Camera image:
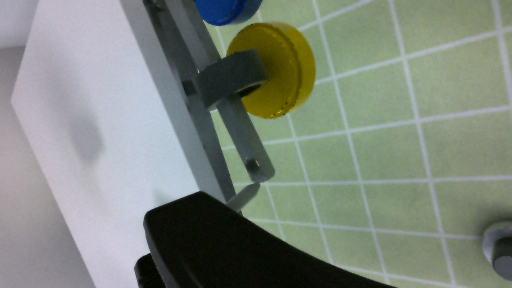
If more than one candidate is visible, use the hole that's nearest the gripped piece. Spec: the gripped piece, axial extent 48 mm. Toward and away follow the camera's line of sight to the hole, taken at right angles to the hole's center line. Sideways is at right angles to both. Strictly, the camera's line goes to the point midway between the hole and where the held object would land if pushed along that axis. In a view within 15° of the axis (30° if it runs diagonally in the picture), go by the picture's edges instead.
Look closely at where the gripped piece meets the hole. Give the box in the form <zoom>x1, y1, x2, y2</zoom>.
<zoom>190, 130, 290, 230</zoom>
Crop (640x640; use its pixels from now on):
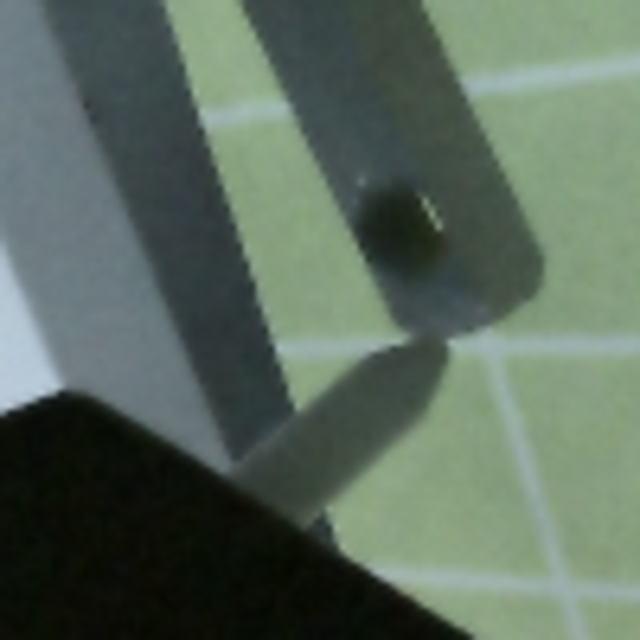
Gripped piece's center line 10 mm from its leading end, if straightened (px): (335, 415)

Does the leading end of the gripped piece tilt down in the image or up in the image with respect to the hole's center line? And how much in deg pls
6° up

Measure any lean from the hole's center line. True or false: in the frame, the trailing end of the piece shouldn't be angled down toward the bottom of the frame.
True
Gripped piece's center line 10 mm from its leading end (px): (349, 427)
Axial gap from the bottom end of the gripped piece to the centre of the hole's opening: 2.8 mm
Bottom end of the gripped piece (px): (438, 348)

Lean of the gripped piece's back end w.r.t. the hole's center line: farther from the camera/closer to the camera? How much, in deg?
3° closer

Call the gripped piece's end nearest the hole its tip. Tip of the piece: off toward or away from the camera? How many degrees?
Away, 3°
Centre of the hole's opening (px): (398, 232)
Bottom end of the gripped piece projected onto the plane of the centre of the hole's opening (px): (466, 330)
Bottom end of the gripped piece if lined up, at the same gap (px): (369, 248)
